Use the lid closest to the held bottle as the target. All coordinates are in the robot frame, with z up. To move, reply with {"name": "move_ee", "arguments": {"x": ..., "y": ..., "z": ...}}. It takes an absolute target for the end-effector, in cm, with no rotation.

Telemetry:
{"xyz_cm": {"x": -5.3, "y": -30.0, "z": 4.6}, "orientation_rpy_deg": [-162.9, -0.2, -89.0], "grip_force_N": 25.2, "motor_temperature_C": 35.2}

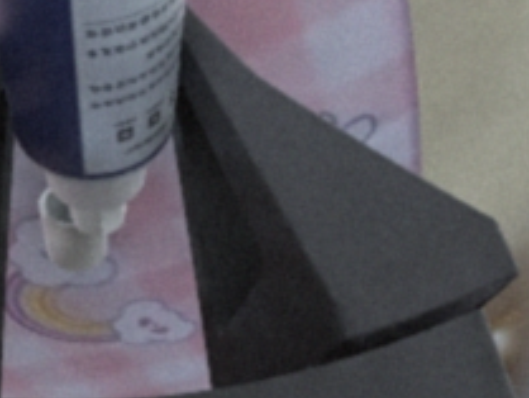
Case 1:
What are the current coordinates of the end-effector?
{"x": -5.3, "y": -30.0, "z": 4.6}

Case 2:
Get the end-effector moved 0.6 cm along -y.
{"name": "move_ee", "arguments": {"x": -5.3, "y": -30.6, "z": 4.6}}

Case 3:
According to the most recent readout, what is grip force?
25.2 N
